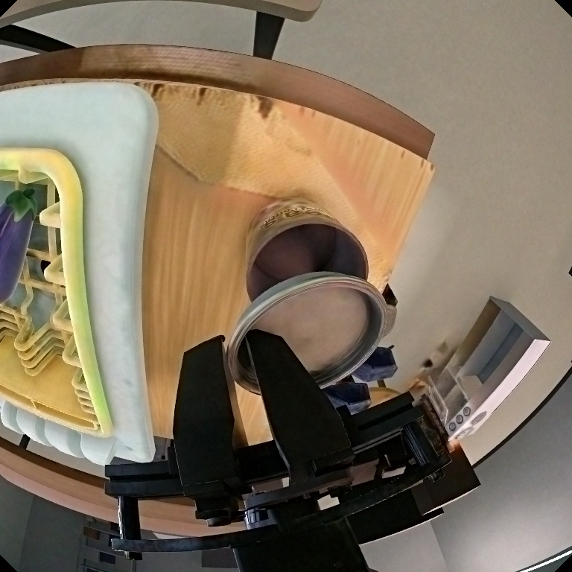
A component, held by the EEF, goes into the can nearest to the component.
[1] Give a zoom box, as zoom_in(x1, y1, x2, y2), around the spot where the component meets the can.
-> zoom_in(130, 210, 390, 470)
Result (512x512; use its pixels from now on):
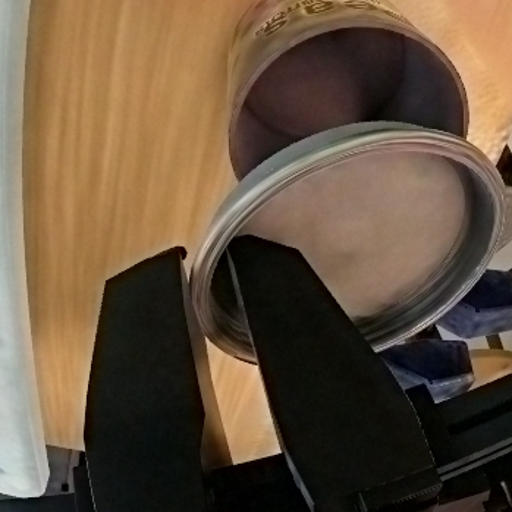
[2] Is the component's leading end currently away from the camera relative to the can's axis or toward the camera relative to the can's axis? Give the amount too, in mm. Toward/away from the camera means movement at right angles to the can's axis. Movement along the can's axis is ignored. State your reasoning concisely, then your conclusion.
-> Leading end at (345, 243), can at (353, 140)
Gap along the axis ≈ 33.8 mm
Pushed straight in, it lands at (320, 156)
Its miss has a component of 3.7 px away from the camera
Scale that way ≈ 3.34 px/mm
Offset = 3.7 / 3.34 = 1.1 mm
Final answer: Away, 1.1 mm
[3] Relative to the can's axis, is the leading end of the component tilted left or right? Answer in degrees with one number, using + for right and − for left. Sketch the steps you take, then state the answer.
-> Leading end at (345, 243)
10 mm back along its center line: (363, 279)
If it were straight, that would be at (355, 277)
The difference has a component of 6.1 px right
At about 5.3 px/mm, that's 6.1 / 5.3 = 1.2 mm
Its rear end leans asin(1.2 / 10) = 7° that way, so its leading end points left
Final answer: -7
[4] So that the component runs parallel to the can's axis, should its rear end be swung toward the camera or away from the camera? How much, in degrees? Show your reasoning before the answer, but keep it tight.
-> If it were straight, the component would be seen about 42° from end-on
It's seen about 51° from end-on
Its rear end leans 51 - 42 = 9° away from the camera, so its leading end points toward the camera
Final answer: Toward, 9 degrees
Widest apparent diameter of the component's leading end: 287 px
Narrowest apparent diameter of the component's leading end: 188 px
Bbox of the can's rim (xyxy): [236, 28, 462, 232]
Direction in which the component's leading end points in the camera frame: [-0.28, -0.57, 0.77]
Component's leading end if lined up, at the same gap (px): (388, 223)
